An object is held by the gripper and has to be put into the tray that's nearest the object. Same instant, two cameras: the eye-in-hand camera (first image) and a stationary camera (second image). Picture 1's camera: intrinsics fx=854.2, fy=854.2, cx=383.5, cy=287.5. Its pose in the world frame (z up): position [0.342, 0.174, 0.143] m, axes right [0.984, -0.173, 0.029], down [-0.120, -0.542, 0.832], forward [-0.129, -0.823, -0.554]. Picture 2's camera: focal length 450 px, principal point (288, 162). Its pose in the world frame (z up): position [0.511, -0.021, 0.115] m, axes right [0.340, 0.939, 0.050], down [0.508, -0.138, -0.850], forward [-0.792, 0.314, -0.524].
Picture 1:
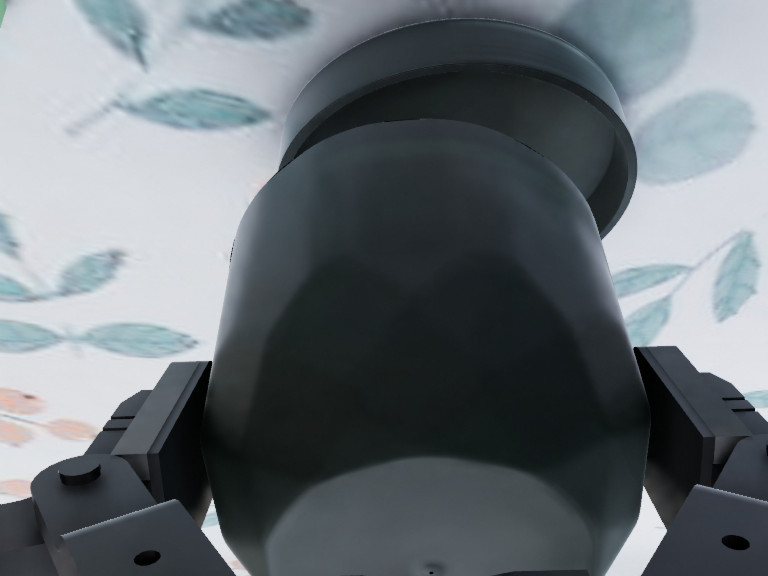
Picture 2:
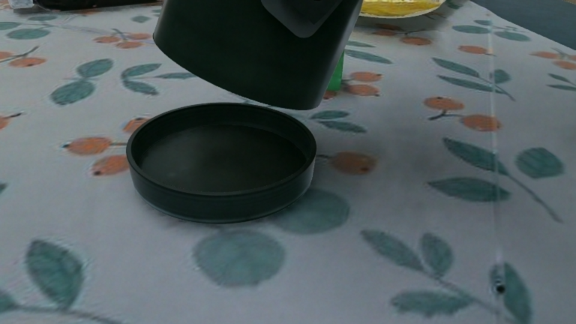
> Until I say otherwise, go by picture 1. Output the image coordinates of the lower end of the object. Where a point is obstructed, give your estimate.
(416, 291)
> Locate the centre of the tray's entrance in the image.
(454, 200)
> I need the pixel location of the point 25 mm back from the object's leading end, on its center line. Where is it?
(420, 371)
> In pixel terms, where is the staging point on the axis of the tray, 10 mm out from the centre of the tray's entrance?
(458, 234)
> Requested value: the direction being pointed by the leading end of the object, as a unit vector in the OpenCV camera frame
[0.00, -0.58, 0.82]
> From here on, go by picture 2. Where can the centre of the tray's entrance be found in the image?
(223, 140)
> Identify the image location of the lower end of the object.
(240, 65)
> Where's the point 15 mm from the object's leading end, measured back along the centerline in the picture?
(253, 33)
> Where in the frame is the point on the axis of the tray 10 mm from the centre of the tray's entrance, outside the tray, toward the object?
(223, 120)
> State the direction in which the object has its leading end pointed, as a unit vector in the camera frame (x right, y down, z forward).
[-0.40, 0.82, 0.41]
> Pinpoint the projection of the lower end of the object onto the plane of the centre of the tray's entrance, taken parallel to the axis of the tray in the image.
(241, 128)
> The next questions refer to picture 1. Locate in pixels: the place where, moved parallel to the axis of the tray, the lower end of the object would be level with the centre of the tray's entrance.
(409, 177)
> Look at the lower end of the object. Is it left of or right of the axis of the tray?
Left
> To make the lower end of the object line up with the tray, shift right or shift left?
Right
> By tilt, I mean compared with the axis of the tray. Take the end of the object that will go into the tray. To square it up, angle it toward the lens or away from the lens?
Toward the lens
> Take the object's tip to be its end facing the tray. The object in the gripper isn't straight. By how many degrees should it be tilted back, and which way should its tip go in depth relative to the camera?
21°, tip toward the camera
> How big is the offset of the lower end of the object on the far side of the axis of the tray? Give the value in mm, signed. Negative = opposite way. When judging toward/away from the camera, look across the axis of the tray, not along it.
-9.7
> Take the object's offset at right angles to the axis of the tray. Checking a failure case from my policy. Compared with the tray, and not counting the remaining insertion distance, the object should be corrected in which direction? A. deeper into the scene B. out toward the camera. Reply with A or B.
A
